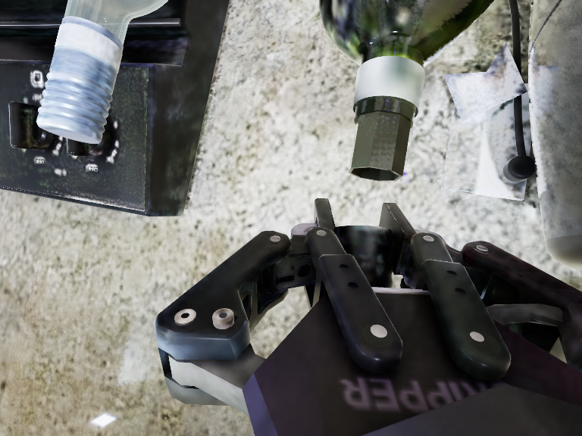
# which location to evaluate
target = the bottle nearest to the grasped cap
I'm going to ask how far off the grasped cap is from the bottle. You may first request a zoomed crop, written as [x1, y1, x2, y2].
[300, 140, 440, 280]
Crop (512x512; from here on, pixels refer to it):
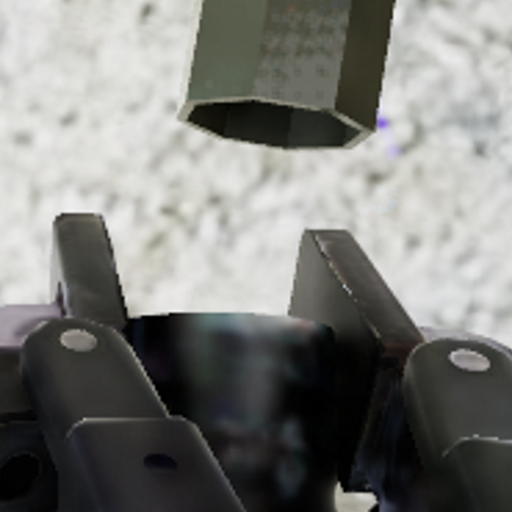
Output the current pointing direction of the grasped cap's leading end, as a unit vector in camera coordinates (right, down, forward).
[0.04, -0.98, 0.20]
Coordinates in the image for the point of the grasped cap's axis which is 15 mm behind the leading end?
[215, 444]
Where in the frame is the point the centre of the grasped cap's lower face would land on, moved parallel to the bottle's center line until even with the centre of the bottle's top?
[247, 138]
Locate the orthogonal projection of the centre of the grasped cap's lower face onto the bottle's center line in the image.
[237, 331]
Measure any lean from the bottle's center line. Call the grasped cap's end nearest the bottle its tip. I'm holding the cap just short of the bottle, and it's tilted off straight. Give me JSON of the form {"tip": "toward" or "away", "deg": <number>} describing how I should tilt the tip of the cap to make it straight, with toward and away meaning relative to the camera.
{"tip": "toward", "deg": 5}
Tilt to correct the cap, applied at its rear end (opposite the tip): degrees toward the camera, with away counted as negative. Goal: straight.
-5°
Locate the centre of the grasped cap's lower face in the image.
[215, 332]
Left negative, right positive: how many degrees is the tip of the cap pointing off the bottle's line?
-9°
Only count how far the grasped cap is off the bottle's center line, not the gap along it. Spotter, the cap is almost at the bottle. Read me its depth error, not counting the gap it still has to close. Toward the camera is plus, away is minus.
-8.2 mm
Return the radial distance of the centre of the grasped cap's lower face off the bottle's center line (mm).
8.6 mm
